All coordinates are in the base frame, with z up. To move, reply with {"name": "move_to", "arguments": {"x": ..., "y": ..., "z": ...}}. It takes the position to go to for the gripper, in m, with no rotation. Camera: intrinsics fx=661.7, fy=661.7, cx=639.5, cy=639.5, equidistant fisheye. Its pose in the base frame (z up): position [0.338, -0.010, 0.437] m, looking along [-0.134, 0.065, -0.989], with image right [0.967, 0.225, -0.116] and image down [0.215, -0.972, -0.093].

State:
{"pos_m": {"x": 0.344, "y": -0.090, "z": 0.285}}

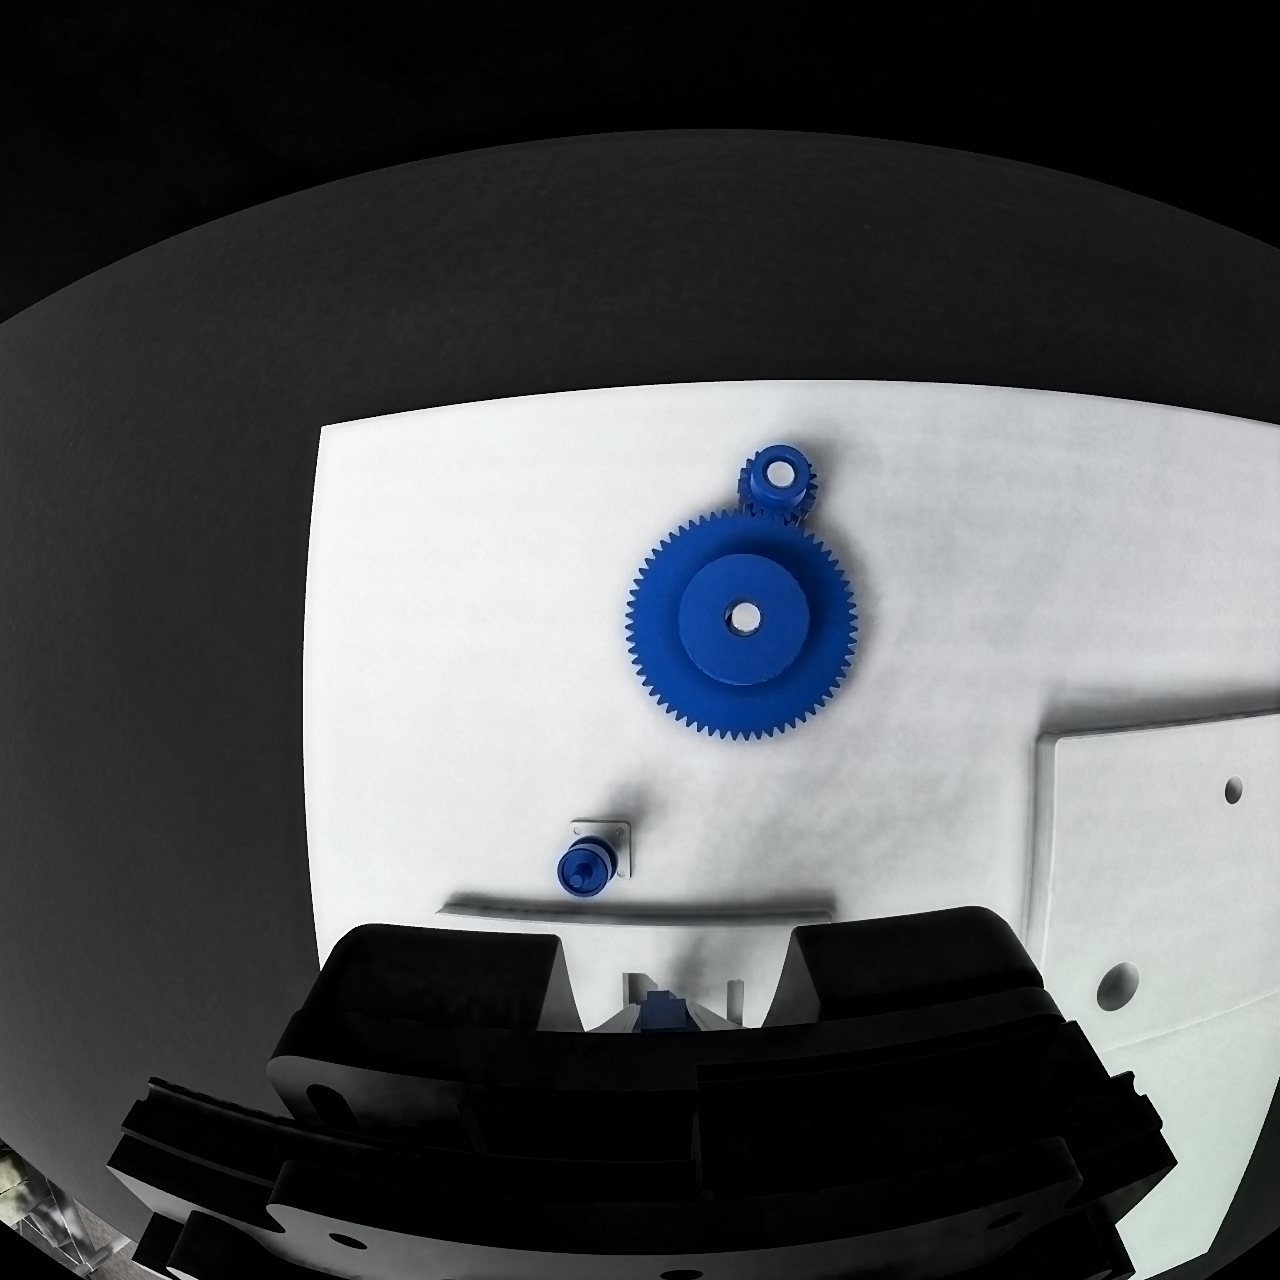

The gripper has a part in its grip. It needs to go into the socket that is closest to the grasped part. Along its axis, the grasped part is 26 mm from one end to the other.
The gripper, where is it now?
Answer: {"x": 0.344, "y": -0.090, "z": 0.285}
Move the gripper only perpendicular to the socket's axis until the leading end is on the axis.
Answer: {"name": "move_to", "arguments": {"x": 0.337, "y": -0.091, "z": 0.285}}
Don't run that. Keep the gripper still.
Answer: {"name": "move_to", "arguments": {"x": 0.344, "y": -0.090, "z": 0.285}}
